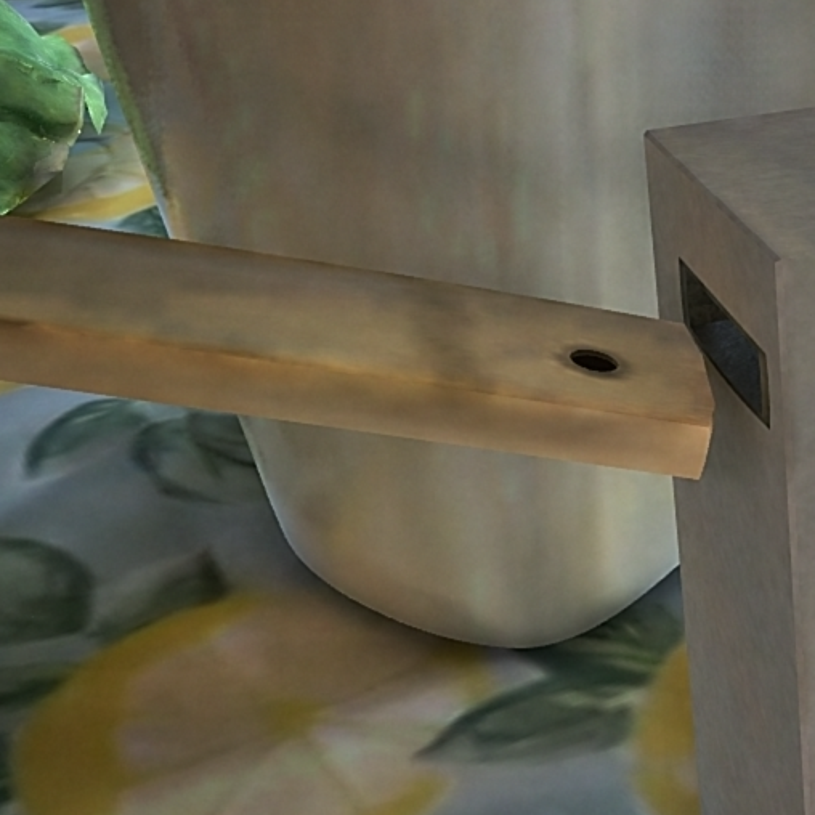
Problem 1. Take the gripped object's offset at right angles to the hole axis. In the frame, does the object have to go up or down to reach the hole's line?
It has to go up in the frame.
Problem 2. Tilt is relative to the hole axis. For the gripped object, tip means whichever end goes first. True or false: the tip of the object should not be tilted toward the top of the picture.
False
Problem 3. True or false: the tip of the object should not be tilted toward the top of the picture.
False
